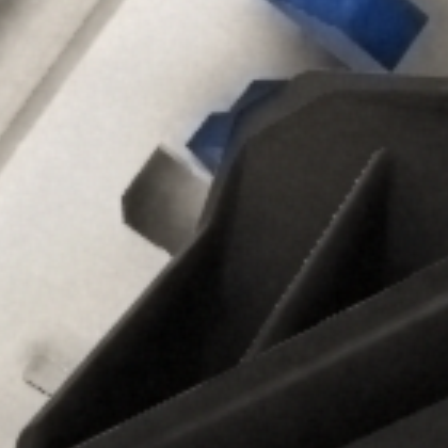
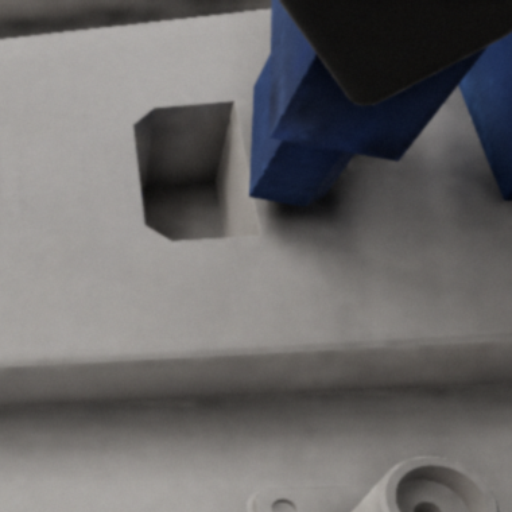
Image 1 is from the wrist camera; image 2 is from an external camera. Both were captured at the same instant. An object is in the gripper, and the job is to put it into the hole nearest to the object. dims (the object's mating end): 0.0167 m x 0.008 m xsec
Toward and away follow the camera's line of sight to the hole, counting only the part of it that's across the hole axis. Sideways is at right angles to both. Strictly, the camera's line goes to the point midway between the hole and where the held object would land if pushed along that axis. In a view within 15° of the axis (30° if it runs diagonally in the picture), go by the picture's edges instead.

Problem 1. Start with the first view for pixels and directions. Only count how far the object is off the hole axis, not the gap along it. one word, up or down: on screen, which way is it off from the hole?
up
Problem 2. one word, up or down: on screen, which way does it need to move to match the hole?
down
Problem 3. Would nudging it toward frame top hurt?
Yes
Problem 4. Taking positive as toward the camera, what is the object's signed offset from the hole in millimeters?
-2.0 mm
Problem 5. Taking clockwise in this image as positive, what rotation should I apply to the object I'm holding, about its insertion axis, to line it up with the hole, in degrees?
-10°
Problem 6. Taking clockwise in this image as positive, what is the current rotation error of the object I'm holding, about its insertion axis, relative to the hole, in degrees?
+10°
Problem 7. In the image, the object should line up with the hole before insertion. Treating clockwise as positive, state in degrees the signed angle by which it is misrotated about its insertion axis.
+10°
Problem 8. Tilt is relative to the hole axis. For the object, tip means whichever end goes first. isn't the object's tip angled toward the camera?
yes
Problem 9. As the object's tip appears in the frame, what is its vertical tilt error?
Tip tilted down
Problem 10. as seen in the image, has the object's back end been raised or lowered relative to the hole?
it's been raised.
